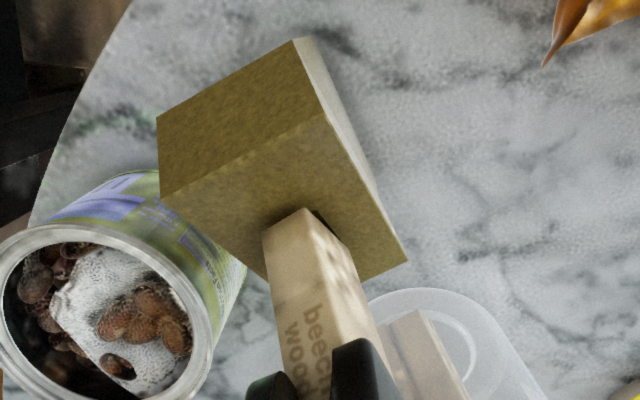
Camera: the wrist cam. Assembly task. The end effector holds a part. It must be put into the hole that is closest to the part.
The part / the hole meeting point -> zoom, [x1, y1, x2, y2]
[180, 60, 490, 370]
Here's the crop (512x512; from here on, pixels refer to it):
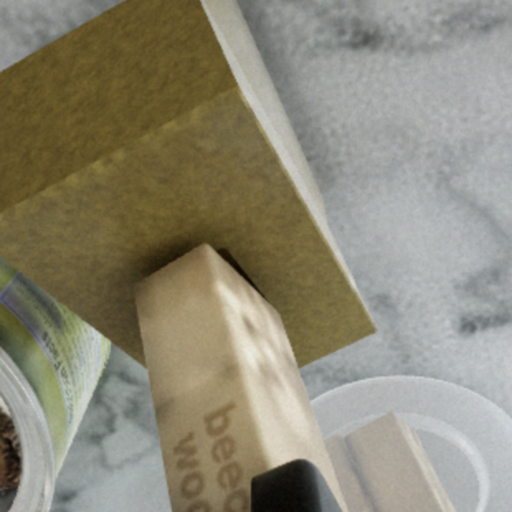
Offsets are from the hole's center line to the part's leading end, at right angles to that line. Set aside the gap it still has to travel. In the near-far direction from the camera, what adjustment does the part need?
Move it farther from the camera.
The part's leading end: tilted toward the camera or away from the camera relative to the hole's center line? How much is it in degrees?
away, 5°
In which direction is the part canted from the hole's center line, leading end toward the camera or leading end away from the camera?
away
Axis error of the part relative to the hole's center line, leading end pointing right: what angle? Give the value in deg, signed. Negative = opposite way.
2
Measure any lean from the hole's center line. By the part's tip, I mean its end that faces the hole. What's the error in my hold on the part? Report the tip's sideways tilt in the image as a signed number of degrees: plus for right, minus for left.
2°
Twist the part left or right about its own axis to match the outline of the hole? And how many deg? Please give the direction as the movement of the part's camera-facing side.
right, 6°
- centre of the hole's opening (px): [212, 306]
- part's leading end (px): [209, 298]
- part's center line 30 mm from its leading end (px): [252, 461]
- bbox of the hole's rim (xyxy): [132, 246, 281, 356]
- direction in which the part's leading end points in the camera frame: [-0.22, -0.69, 0.69]
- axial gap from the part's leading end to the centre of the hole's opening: 3.0 mm
